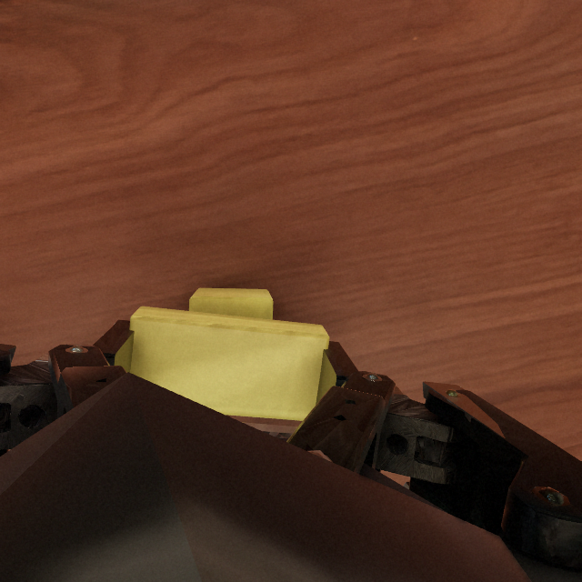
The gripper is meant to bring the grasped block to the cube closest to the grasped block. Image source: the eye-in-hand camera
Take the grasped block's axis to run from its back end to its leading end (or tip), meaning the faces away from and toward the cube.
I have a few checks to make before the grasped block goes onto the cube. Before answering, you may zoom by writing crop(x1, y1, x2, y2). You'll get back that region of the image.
crop(100, 160, 410, 470)
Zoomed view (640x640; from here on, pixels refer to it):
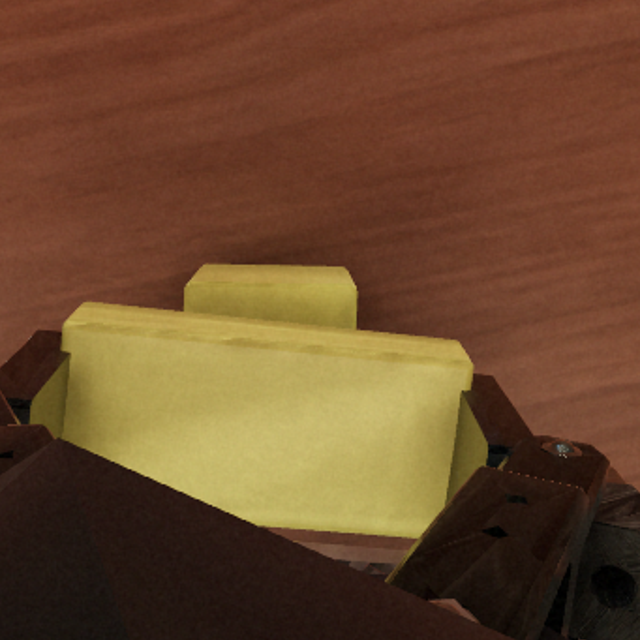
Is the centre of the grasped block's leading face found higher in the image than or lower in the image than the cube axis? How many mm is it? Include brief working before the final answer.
Leading end at [265, 406], cube at [267, 368]
Gap along the axis ≈ 6.6 mm
Pushed straight on, it lands at [265, 397]
Its miss has a component of 29.2 px toward the bottom of the picture
Scale that way ≈ 5.88 px/mm
Offset = 29.2 / 5.88 = 5.0 mm
Answer: 5.0 mm lower
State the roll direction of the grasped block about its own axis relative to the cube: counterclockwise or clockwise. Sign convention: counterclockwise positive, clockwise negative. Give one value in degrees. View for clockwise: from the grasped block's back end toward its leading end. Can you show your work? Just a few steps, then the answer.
Across its leading end, its midline runs from [73, 388] to [448, 423]
Matched to the cube, that would run from [73, 405] to [450, 407]
So it's rolled about 5° clockwise
Answer: -5
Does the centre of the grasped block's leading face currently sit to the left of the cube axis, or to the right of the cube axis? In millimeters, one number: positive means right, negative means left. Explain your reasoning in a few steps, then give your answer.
Leading end at [265, 406], cube at [267, 368]
Gap along the axis ≈ 6.6 mm
Pushed straight on, it lands at [265, 397]
Its miss has a component of 2.2 px left
Scale that way ≈ 6.03 px/mm
Offset = 2.2 / 6.03 = 0.4 mm
Answer: -0.4
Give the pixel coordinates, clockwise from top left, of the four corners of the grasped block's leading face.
[81, 299], [461, 339], [437, 506], [66, 475]
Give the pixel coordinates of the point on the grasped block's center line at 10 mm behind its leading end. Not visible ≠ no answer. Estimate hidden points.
[264, 426]
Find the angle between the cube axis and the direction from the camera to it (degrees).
11
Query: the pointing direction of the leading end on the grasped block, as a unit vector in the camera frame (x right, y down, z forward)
[-0.10, -0.17, 0.98]
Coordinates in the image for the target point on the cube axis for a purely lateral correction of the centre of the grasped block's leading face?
[267, 376]
